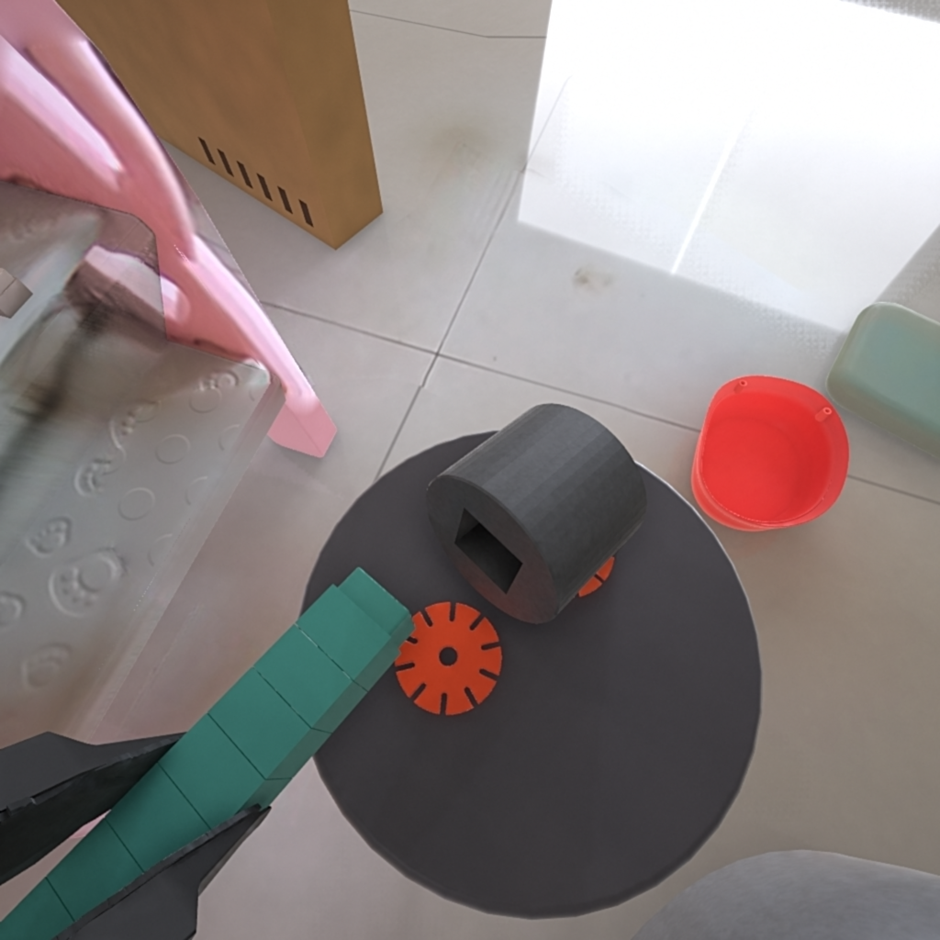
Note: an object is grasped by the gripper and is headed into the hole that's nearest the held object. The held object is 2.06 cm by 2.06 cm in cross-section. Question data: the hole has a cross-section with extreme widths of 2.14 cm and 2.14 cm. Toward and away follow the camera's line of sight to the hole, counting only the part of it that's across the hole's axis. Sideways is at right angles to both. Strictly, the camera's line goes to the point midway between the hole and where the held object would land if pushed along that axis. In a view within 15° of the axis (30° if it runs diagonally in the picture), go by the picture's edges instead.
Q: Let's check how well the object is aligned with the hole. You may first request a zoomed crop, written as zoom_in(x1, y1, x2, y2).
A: zoom_in(40, 420, 560, 940)
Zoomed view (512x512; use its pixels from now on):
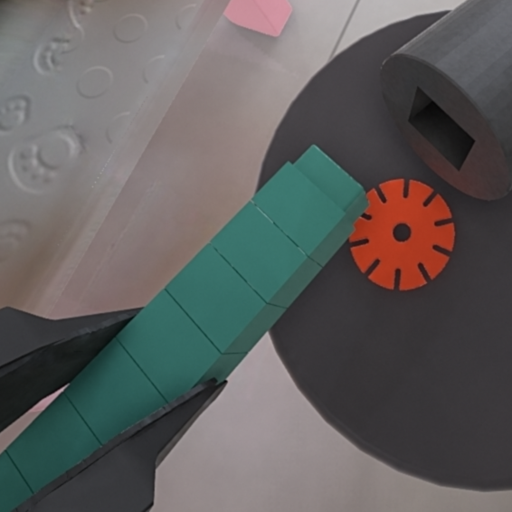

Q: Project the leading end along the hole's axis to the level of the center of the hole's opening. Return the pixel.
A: x=410, y=119

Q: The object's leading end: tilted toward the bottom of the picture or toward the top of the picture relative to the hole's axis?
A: up

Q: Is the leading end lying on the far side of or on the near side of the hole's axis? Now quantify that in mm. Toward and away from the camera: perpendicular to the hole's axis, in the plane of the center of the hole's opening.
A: far side, 10 mm

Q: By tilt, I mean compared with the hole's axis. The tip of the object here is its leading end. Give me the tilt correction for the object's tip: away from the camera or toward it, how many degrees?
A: Away from the camera, 7.8°

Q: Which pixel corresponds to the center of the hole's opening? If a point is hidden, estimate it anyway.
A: x=439, y=130

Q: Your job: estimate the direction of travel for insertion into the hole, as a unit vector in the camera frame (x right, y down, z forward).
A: [0.70, -0.53, 0.48]

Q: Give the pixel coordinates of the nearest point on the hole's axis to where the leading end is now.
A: x=369, y=191

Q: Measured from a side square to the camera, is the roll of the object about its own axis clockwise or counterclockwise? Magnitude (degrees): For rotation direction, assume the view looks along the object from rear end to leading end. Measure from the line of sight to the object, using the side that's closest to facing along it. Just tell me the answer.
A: counterclockwise, 16.7°

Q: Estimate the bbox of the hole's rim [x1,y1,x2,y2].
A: [407, 85, 475, 171]

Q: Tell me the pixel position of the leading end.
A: x=342, y=175
